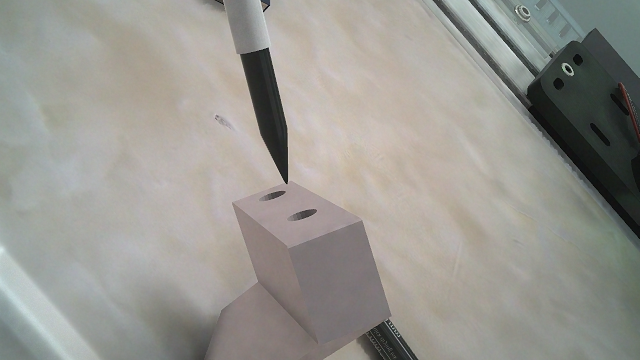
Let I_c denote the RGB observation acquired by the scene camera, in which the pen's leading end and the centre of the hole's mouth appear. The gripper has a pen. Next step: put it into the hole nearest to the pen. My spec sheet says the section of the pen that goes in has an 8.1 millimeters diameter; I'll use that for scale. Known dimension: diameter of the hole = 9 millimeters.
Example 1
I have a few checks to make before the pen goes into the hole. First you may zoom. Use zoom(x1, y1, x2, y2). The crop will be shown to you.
zoom(210, 110, 370, 270)
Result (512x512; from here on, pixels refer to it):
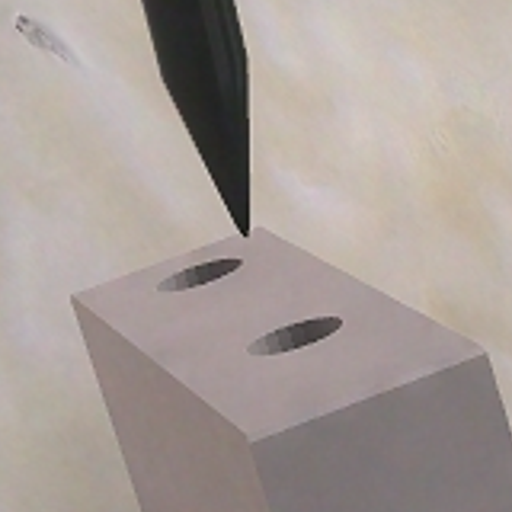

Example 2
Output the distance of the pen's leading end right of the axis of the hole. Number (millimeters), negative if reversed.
-1.4

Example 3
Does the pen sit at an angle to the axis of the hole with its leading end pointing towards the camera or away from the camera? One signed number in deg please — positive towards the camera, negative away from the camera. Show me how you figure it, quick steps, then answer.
Leading end at (246, 238)
10 mm back along its center line: (220, 132)
If it were straight, that would be at (213, 134)
The difference has a component of 0.5 px towards the camera
At about 1.97 px/mm, that's 0.5 / 1.97 = 0.3 mm
Its back end leans asin(0.3 / 10) = 2° that way, so its leading end points away from the camera
So: -2

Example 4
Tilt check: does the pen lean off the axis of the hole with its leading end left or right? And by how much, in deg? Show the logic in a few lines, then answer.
Leading end at (246, 238)
10 mm back along its center line: (220, 132)
If it were straight, that would be at (213, 134)
The difference has a component of 7.6 px right
At about 11.15 px/mm, that's 7.6 / 11.15 = 0.7 mm
Its back end leans asin(0.7 / 10) = 4° that way, so its leading end points left
So: Left, 4 degrees

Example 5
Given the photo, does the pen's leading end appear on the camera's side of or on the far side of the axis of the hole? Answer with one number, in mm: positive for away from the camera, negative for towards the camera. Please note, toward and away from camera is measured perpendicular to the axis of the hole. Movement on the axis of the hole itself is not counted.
+9.3
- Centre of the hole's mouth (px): (294, 336)
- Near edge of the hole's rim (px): (298, 348)
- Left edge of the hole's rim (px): (245, 352)
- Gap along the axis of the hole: 7.8 mm
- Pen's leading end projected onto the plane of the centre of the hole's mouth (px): (272, 317)
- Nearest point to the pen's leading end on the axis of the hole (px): (268, 254)
